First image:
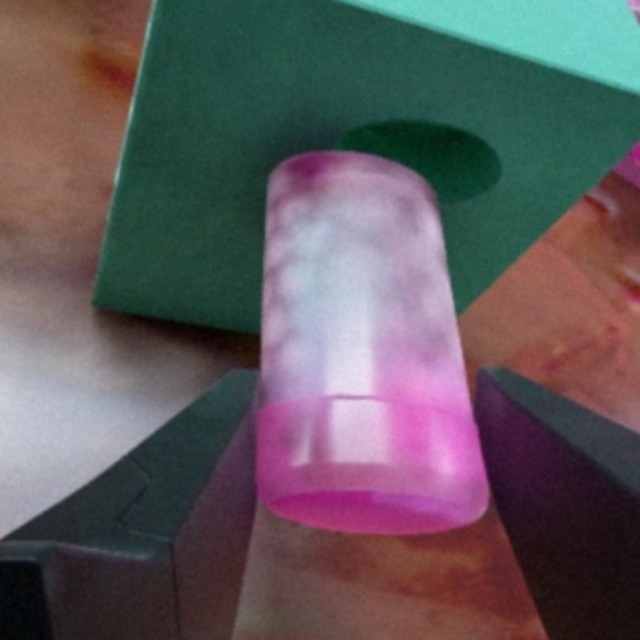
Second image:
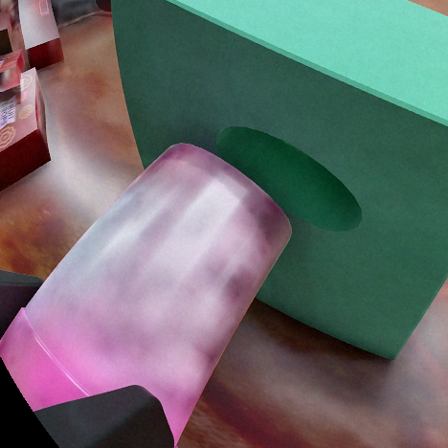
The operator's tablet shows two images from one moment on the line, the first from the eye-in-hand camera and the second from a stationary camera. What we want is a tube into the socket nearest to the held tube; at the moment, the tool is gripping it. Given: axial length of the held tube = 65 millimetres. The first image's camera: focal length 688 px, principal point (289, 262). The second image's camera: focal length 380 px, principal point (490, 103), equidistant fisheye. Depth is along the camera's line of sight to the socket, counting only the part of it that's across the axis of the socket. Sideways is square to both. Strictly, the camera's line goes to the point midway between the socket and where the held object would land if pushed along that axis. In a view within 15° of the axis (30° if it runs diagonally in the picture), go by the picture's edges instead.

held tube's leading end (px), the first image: (356, 186)
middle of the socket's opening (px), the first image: (421, 161)
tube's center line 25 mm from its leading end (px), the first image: (363, 291)
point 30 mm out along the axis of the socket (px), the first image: (442, 283)
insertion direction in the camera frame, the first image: [-0.01, -0.81, 0.59]
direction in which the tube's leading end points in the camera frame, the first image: [0.01, -0.82, 0.57]
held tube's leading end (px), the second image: (226, 187)
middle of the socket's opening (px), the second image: (282, 178)
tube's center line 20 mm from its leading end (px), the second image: (170, 255)
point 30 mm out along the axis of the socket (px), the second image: (196, 294)
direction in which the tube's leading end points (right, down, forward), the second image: [0.16, -0.52, 0.84]
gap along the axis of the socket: 5 mm
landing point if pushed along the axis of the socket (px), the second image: (239, 172)
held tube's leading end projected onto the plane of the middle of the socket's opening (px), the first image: (354, 168)
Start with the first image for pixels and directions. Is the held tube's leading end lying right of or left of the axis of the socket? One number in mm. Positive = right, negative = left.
-13
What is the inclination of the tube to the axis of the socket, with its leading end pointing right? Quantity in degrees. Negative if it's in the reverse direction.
1
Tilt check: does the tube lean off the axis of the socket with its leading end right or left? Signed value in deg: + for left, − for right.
-1
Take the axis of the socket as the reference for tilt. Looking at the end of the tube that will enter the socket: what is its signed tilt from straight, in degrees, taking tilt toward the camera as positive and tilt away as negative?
2°
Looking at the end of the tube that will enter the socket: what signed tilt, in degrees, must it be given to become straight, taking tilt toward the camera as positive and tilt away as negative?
-2°
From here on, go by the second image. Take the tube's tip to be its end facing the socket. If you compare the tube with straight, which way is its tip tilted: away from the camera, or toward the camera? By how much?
Toward the camera, 2 degrees
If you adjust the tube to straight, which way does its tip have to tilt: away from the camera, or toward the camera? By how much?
Away from the camera, 2 degrees
